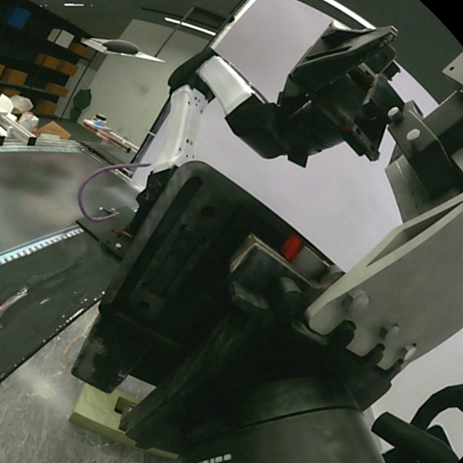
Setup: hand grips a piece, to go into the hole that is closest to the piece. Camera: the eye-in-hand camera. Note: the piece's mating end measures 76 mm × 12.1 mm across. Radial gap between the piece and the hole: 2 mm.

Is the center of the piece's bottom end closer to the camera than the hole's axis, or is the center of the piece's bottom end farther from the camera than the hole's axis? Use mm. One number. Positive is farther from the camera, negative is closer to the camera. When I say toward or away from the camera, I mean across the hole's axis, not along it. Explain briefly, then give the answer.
Leading end at (156, 382), hole at (158, 419)
Gap along the axis ≈ 21.0 mm
Pushed straight in, it lands at (146, 390)
Its miss has a component of 9.6 px farther from the camera
Scale that way ≈ 0.92 px/mm
Offset = 9.6 / 0.92 = 10.4 mm
Final answer: 10.4
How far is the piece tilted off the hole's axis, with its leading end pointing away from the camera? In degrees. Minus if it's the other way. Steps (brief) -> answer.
If it were straight, the piece would be seen about 36° from end-on
It's seen about 44° from end-on
Its tail end leans 44 - 36 = 8° farther from the camera, so its leading end points closer to the camera
Final answer: -8
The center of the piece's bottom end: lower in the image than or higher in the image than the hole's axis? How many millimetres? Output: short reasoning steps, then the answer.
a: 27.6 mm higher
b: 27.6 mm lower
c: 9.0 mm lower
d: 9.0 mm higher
Leading end at (156, 382), hole at (158, 419)
Gap along the axis ≈ 21.0 mm
Pushed straight in, it lands at (146, 390)
Its miss has a component of 30.6 px up in the image
Scale that way ≈ 1.11 px/mm
Offset = 30.6 / 1.11 = 27.6 mm
Final answer: a
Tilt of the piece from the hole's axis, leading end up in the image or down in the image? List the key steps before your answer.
Leading end at (156, 382)
30 mm back along its center line: (173, 362)
If it were straight, that would be at (173, 367)
The difference has a component of 3.3 px up in the image
At about 1.28 px/mm, that's 3.3 / 1.28 = 2.6 mm
Its tail end leans asin(2.6 / 30) = 5° that way, so its leading end points down in the image
Final answer: down
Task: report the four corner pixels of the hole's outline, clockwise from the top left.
(118, 395), (198, 424), (197, 438), (113, 411)
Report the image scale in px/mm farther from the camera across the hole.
0.9
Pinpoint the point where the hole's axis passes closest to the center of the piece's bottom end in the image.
(169, 413)
